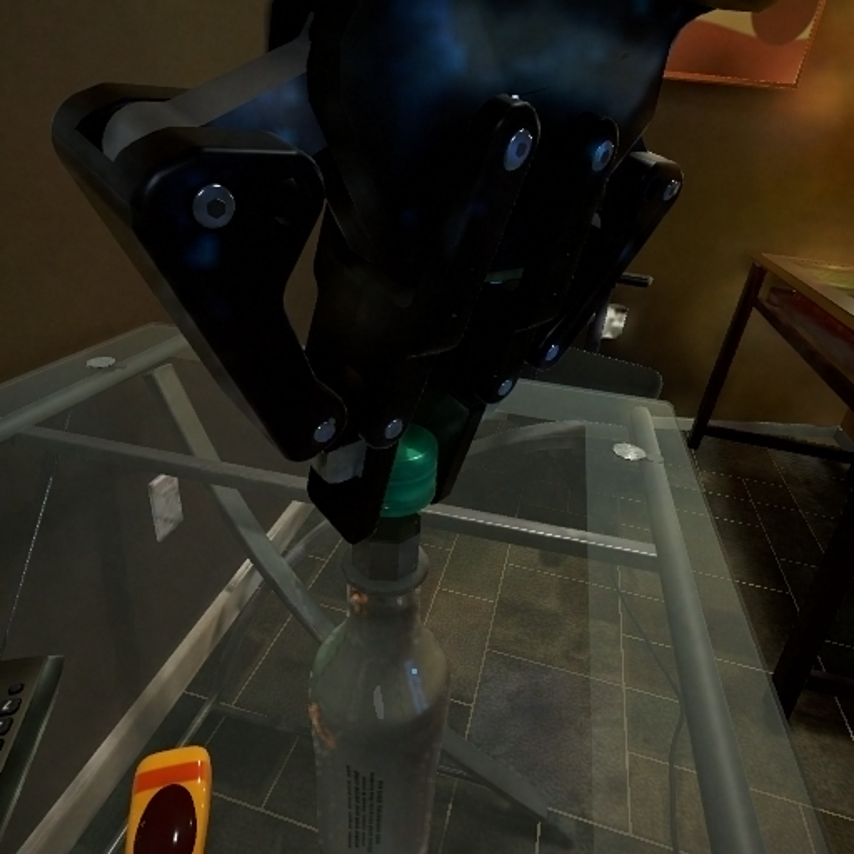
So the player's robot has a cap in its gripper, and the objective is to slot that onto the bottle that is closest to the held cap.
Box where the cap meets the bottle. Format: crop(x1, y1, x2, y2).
crop(290, 410, 460, 580)
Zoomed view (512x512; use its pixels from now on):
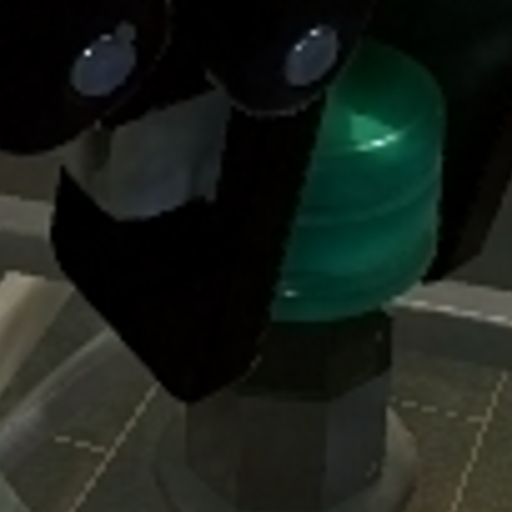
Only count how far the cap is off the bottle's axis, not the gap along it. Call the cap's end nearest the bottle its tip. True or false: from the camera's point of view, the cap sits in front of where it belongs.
False
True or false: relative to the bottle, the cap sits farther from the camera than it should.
True
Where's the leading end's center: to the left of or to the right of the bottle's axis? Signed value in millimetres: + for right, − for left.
0
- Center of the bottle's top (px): (292, 335)
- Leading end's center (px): (299, 241)
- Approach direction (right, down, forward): [-0.07, 0.89, 0.46]
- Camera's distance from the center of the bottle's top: 16.5 cm
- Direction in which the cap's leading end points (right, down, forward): [-0.07, 0.88, 0.46]
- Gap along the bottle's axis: 10 mm
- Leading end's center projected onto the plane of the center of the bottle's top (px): (295, 324)
